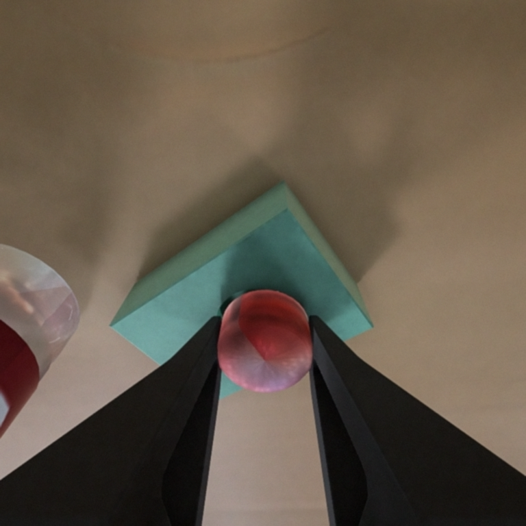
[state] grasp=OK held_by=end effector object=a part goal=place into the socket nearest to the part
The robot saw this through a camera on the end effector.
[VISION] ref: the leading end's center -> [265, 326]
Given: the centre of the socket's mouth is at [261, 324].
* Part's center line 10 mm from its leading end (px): [265, 345]
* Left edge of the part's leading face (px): [221, 326]
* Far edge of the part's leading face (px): [264, 359]
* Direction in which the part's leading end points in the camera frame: [0.00, -0.47, 0.88]
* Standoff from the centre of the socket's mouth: 1.3 mm
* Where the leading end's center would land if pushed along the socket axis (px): [265, 324]
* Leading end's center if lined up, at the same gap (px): [260, 327]
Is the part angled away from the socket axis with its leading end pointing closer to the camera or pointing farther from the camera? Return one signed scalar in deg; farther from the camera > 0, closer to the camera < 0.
4
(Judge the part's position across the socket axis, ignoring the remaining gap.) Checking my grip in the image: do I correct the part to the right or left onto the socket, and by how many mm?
Left, 1.7 mm
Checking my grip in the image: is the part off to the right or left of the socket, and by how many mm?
Right, 1.7 mm
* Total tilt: 4°
